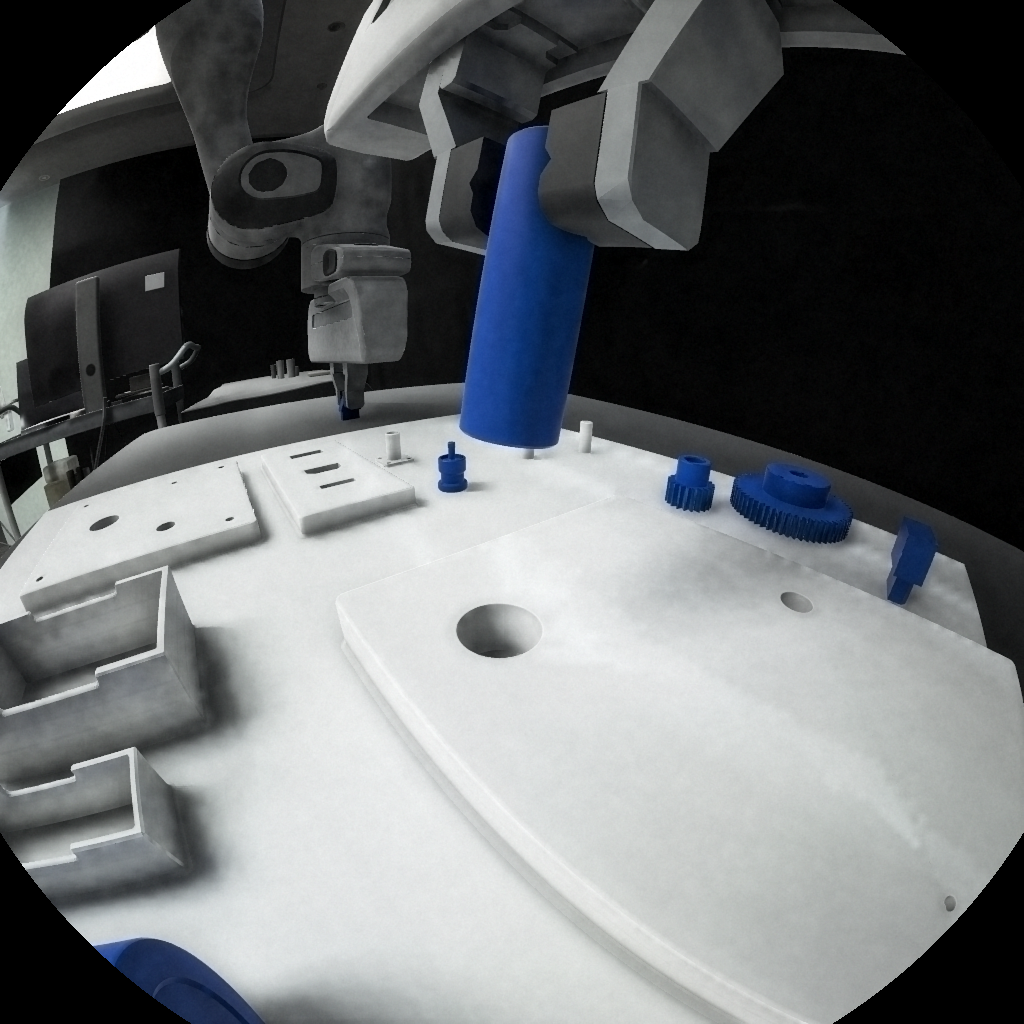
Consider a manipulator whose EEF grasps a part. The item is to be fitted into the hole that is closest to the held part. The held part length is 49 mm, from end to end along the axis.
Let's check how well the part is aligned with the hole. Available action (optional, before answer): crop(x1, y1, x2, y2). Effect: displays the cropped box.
crop(130, 110, 720, 700)
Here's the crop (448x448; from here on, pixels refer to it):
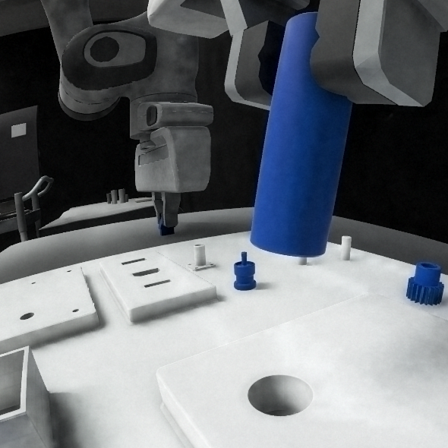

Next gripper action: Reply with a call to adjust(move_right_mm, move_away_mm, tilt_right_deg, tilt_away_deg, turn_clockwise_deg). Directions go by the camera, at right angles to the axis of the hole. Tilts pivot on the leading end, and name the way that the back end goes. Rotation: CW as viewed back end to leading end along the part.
adjust(-1.3, -1.5, -8, -1, 0)
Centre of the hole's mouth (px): [280, 393]
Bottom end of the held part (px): [287, 247]
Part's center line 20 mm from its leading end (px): [303, 153]
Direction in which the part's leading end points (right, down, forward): [-0.16, 0.91, 0.38]
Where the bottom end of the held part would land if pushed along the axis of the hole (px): [285, 389]
